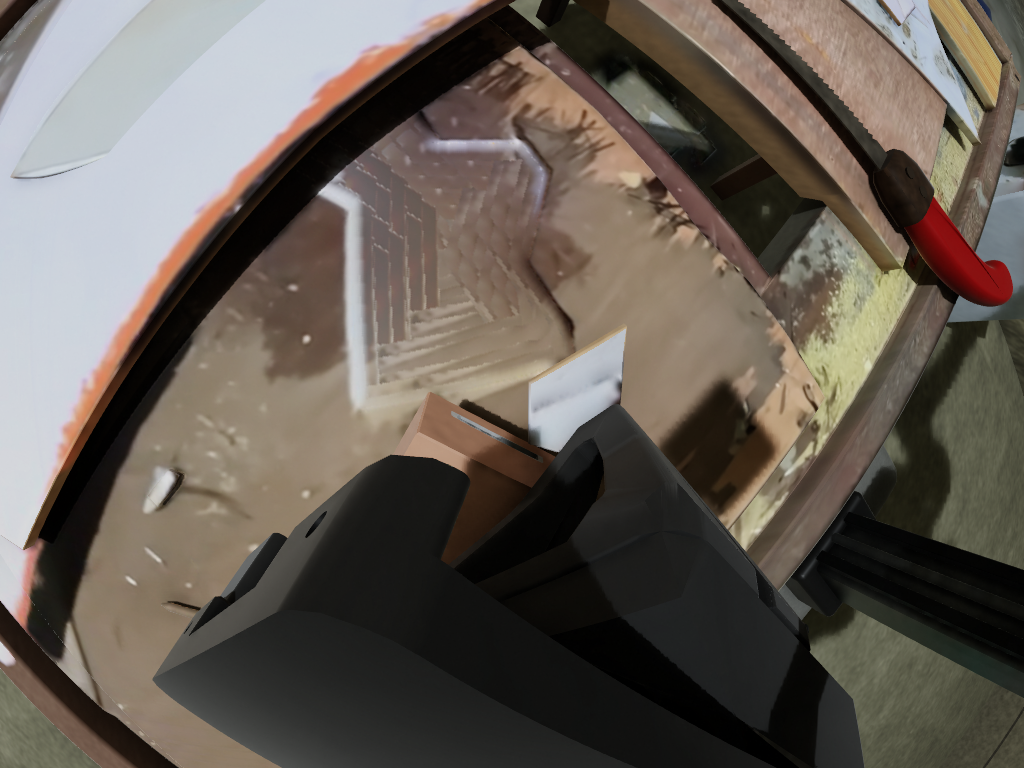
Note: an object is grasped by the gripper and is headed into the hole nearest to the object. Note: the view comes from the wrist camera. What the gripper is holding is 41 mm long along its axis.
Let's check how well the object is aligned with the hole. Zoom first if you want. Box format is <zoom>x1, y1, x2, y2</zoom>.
<zoom>350, 200, 660, 510</zoom>
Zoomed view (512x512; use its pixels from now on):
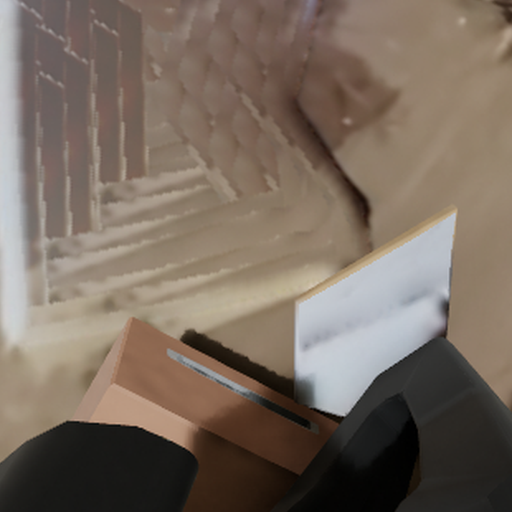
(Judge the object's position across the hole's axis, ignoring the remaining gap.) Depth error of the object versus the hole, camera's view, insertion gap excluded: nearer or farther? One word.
farther
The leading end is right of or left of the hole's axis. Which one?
Right
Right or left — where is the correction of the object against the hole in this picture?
Left
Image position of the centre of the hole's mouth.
(244, 392)
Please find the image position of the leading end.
(310, 410)
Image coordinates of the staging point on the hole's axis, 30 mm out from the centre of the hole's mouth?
(344, 242)
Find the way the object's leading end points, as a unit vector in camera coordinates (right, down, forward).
[-0.52, 0.81, 0.29]
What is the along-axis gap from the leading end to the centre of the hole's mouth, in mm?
2.4
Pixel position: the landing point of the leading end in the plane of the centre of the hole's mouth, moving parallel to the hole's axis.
(302, 421)
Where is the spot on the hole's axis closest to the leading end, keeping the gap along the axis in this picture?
(252, 381)
